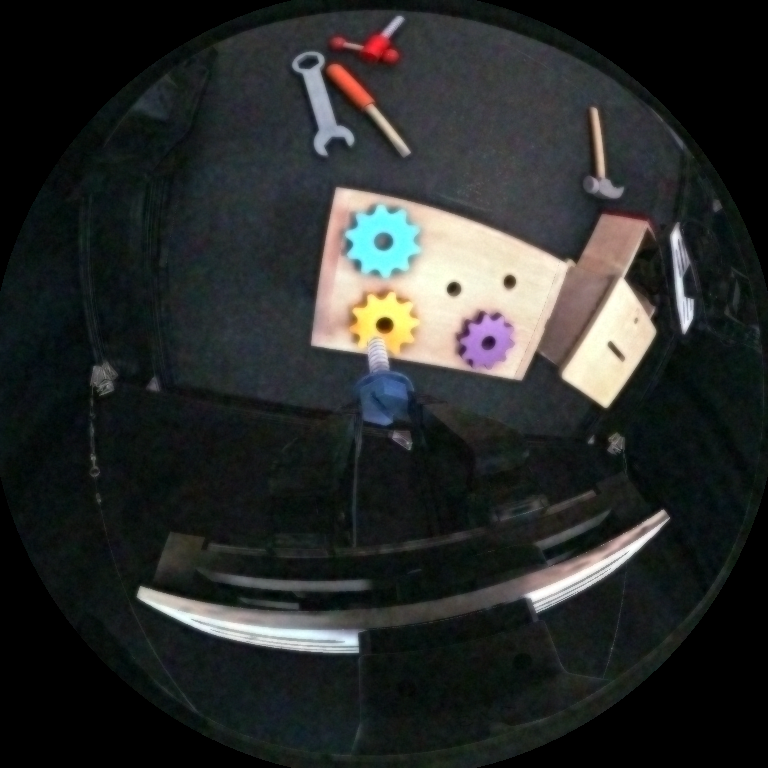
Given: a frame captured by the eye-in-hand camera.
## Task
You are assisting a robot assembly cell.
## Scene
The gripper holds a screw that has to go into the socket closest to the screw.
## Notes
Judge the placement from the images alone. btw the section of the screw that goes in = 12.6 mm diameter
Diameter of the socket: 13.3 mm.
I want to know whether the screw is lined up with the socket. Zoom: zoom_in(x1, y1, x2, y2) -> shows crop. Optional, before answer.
zoom_in(320, 290, 420, 390)
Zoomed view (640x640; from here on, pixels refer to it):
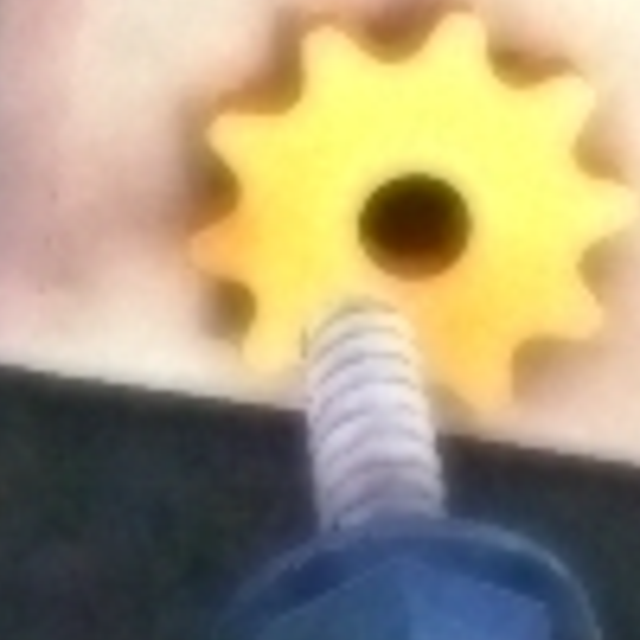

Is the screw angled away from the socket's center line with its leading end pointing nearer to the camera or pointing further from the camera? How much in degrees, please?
14° nearer

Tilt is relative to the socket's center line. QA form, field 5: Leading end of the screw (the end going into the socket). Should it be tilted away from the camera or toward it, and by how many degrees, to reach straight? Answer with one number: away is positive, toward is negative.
14°

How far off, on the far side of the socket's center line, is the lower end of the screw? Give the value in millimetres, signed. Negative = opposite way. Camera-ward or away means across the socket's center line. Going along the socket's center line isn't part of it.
1.4

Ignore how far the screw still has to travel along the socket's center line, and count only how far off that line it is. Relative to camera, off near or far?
Far
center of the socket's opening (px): (414, 228)
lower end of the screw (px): (351, 334)
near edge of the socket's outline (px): (405, 175)
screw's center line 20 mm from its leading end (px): (368, 457)
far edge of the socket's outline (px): (423, 279)
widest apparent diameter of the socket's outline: 113 px
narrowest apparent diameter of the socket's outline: 104 px
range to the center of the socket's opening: 20.7 cm
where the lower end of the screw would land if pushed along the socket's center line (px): (341, 252)
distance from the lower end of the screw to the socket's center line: 9.2 mm
